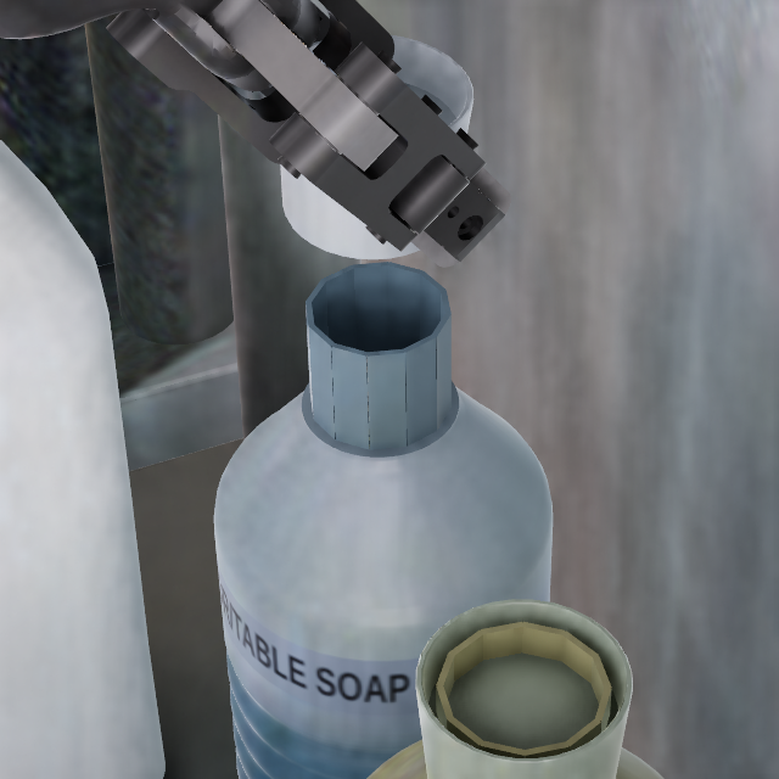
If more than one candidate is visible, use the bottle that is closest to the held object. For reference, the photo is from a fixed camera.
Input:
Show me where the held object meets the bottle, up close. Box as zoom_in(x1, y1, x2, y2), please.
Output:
zoom_in(200, 70, 570, 440)
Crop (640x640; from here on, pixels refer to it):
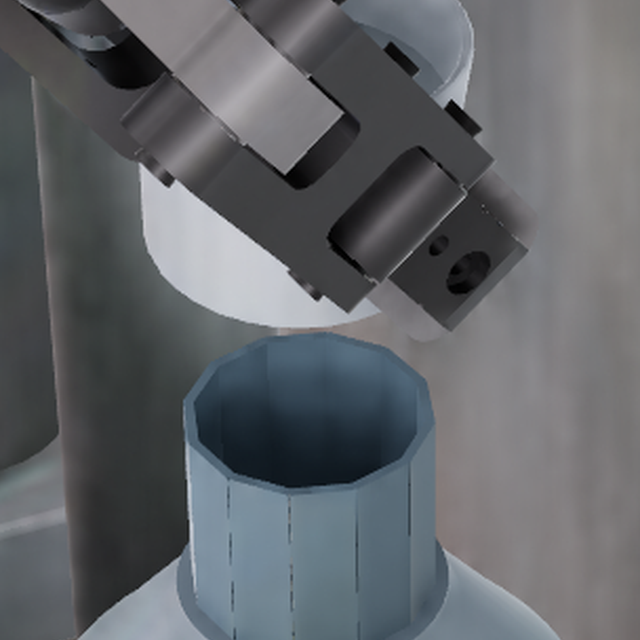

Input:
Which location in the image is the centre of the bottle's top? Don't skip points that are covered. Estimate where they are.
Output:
(308, 411)

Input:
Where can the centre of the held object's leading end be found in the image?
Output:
(290, 238)

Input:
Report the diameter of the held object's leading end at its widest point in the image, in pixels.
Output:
294 px

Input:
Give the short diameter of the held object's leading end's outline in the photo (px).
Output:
178 px

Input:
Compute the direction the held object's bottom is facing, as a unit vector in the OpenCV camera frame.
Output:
[-0.06, 0.75, 0.66]

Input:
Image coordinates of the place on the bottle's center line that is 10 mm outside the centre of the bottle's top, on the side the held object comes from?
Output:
(306, 353)

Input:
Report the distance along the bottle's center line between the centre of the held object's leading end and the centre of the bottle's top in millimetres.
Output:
29.7 mm

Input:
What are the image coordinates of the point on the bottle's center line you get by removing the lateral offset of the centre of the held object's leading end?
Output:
(303, 235)

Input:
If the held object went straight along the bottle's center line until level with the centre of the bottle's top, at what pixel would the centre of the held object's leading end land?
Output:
(295, 414)

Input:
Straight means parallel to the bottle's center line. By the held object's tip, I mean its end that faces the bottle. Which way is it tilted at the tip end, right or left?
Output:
left

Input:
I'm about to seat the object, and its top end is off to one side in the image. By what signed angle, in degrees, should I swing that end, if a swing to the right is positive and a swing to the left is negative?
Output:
-4.3°

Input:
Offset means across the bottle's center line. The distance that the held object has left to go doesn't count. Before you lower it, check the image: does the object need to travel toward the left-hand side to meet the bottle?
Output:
No

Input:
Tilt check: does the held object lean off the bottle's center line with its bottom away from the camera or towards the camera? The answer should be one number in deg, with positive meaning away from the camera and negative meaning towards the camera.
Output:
-0.3

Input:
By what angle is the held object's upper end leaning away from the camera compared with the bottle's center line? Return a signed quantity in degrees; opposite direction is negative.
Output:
0.3

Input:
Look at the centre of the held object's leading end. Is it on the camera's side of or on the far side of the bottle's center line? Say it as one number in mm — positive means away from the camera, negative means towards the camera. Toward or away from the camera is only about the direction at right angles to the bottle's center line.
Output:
-0.4

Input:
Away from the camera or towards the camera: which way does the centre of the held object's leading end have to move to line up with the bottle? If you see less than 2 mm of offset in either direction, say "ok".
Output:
ok
